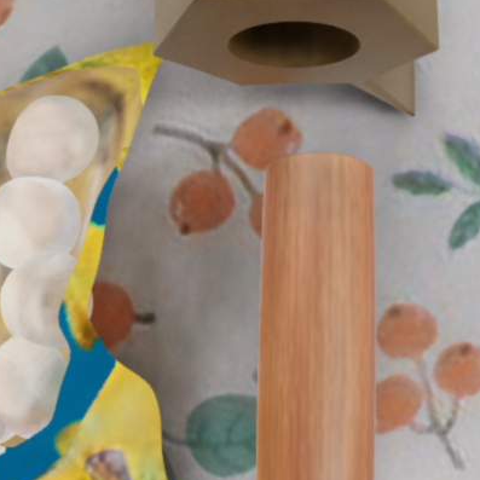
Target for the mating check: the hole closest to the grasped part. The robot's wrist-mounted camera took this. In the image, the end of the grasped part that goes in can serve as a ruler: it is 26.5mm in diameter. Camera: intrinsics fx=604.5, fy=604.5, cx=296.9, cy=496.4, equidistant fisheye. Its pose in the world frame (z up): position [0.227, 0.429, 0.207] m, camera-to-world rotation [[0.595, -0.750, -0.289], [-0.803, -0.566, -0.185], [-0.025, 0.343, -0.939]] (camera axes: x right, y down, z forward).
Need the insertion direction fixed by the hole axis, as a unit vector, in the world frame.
[0.80, 0.60, 0.00]
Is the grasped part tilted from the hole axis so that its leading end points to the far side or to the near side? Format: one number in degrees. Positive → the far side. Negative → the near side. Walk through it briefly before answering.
If it were straight, the grasped part would be seen about 79° from end-on
It's seen about 67° from end-on
Its tail end leans 79 - 67 = 12° to the near side, so its leading end points to the far side
=> 12
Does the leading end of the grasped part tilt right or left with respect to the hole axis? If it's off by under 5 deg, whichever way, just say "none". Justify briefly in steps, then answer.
Leading end at (319,173)
50 mm back along its center line: (318,377)
If it were straight, that would be at (318,375)
The difference has a component of 1.7 px left
At about 4.21 px/mm, that's 1.7 / 4.21 = 0.4 mm
Its tail end leans asin(0.4 / 50) = 0° that way
=> none
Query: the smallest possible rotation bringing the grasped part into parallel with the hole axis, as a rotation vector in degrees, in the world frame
[7, -10, 0]
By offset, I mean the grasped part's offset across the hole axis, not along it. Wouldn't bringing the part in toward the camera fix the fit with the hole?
Yes
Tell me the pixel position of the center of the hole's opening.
(294,46)
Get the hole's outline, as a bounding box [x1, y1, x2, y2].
[227, 21, 360, 67]
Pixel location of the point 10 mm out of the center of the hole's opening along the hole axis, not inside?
(294,82)
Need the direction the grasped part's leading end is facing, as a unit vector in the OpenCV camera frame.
[0.01, -0.99, -0.14]
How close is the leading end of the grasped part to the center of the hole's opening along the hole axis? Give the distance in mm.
32.9 mm
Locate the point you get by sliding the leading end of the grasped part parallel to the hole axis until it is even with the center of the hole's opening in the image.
(319,50)
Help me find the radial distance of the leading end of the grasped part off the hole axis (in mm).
6.6 mm
